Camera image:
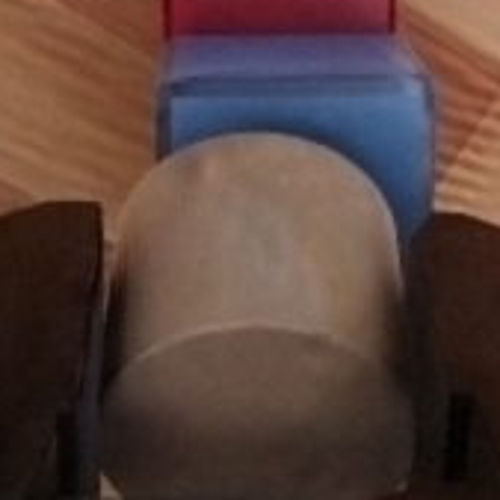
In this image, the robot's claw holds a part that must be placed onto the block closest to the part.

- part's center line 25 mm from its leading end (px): (255, 415)
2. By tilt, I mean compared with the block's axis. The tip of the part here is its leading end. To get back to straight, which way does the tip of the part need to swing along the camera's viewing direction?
Away from the camera
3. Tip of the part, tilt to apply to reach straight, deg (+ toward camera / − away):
-21°
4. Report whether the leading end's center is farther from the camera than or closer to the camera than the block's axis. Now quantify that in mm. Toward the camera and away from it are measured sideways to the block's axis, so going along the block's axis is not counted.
farther, 1.1 mm
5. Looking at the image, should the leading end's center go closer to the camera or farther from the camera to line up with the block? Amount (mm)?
closer, 1.1 mm
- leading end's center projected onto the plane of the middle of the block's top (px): (254, 226)
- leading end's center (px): (256, 243)
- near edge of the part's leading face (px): (237, 129)
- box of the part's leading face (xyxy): [116, 129, 395, 346]
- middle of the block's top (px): (296, 212)
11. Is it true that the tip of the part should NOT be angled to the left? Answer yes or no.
no
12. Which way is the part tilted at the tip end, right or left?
Right
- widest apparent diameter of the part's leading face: 279 px
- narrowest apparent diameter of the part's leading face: 217 px
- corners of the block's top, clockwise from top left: (153, 81), (437, 78), (431, 335), (160, 340)
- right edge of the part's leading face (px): (395, 232)
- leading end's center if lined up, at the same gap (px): (299, 228)
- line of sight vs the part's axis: 39°
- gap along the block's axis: 6.1 mm
